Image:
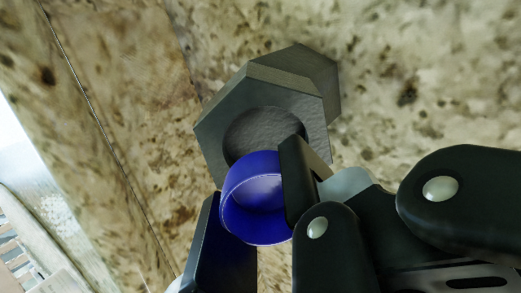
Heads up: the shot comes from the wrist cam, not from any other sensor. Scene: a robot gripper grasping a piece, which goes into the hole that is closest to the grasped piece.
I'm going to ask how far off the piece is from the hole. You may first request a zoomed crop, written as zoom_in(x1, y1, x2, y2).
zoom_in(160, 70, 350, 260)
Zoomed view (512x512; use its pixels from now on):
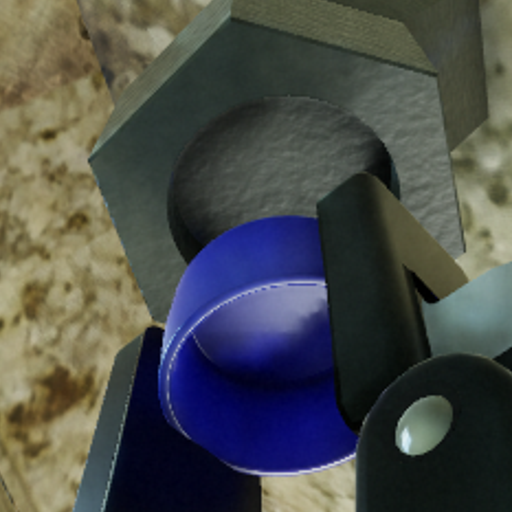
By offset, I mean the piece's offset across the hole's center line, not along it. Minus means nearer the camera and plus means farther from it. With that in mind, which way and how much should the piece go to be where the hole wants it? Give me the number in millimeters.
-3.6 mm
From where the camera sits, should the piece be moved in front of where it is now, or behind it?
in front
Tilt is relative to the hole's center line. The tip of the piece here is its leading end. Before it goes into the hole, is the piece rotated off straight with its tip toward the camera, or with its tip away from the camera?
It's rotated with its tip toward the camera.
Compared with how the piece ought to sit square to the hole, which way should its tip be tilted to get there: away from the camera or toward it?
Away from the camera
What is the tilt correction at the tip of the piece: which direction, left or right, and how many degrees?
Right, 3.0°
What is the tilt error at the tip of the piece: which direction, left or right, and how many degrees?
Left, 3.0°
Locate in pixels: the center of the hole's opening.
(283,209)
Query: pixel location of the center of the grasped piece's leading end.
(282,303)
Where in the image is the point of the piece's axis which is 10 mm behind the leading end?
(289,356)
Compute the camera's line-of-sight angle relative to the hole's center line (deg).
27.8°
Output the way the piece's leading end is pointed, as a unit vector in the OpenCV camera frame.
[-0.07, -0.51, 0.85]
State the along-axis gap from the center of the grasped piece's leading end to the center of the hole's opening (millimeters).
19.1 mm
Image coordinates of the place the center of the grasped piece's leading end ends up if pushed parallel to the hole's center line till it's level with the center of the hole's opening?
(278,230)
